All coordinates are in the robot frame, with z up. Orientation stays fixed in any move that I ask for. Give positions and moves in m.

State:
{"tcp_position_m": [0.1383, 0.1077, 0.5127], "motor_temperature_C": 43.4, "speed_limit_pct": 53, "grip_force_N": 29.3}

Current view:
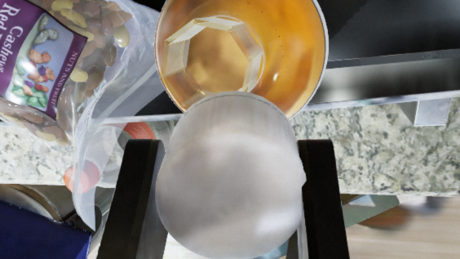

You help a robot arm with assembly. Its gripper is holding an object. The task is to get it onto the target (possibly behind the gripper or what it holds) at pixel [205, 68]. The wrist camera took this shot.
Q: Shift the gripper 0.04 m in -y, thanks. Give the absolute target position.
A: [0.1383, 0.0677, 0.5127]
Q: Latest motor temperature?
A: 43.4 C
